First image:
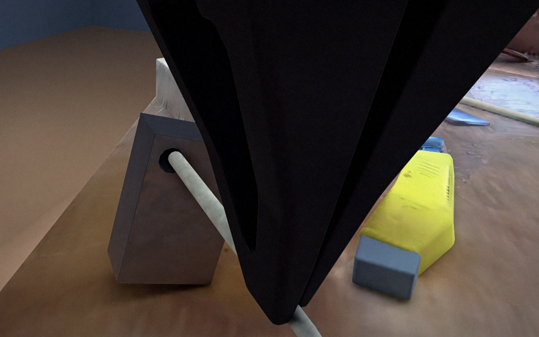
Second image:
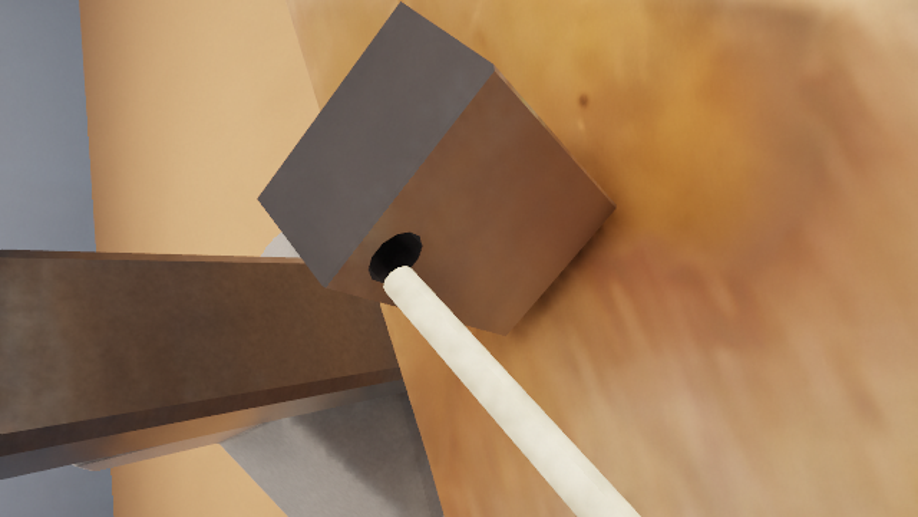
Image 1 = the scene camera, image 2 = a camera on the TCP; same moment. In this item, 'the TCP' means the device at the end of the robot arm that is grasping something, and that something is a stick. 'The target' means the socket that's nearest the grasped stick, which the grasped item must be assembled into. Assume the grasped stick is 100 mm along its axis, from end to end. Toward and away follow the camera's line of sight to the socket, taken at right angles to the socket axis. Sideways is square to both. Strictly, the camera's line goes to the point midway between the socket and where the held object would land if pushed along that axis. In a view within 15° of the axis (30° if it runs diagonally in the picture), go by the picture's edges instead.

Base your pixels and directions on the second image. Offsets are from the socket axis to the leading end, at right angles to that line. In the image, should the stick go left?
No
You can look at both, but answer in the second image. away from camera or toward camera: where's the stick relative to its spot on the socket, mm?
toward camera, 2 mm
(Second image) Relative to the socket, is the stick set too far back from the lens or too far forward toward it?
Too far forward toward the lens, 2 mm.
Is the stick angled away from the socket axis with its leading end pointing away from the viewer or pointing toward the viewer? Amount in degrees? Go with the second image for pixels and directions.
0.9° away
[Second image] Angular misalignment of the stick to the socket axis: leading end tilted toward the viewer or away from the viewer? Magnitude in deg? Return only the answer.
0.9° away
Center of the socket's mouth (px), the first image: (172, 160)
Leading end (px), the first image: (175, 158)
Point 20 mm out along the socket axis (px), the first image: (189, 186)
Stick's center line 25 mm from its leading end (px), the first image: (200, 190)
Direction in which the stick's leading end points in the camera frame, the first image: [-0.43, -0.39, 0.81]
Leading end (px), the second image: (398, 279)
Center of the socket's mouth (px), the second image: (396, 257)
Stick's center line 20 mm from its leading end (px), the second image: (489, 382)
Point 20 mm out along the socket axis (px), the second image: (480, 352)
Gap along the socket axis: 5 mm
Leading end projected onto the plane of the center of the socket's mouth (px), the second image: (379, 258)
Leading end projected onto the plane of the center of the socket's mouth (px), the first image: (171, 152)
